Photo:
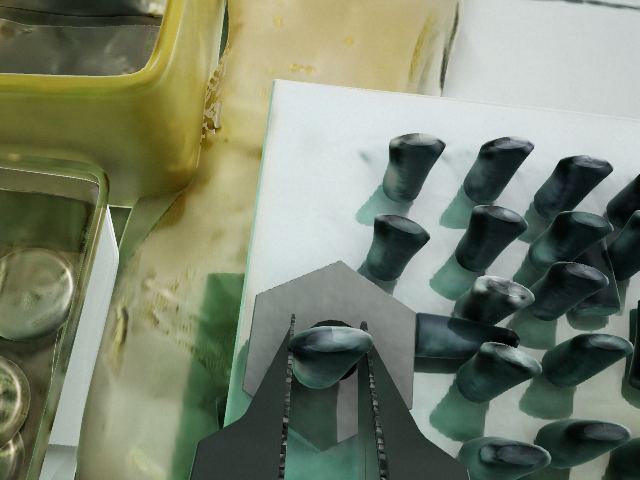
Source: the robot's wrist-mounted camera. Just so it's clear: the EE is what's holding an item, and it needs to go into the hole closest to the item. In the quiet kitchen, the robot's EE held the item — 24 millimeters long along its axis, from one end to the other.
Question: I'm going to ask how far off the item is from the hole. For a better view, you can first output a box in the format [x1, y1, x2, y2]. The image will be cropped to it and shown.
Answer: [220, 290, 370, 440]
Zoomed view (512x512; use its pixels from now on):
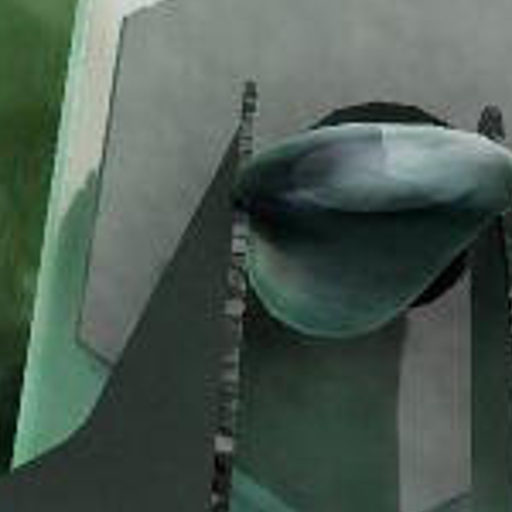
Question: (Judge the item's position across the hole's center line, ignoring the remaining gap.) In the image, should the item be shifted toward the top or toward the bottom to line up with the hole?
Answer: Toward the top
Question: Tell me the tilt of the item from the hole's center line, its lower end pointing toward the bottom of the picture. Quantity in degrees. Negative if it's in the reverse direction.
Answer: -2
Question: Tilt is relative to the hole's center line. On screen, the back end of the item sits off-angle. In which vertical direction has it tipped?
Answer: Down
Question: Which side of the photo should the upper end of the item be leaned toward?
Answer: The left.
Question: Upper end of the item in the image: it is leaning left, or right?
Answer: right
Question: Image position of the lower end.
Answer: (334, 244)
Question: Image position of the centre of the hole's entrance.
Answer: (382, 203)
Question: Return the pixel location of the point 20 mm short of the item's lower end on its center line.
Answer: (373, 191)
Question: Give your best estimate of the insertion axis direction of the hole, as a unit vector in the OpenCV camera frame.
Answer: [-0.05, 0.36, 0.93]
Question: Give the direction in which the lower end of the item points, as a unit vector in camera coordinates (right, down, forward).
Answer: [-0.10, 0.33, 0.94]
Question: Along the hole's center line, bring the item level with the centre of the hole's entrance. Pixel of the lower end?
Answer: (332, 251)
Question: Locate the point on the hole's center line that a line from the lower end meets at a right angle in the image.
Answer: (385, 195)
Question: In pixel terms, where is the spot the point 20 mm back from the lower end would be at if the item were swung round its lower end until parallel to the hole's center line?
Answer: (354, 178)
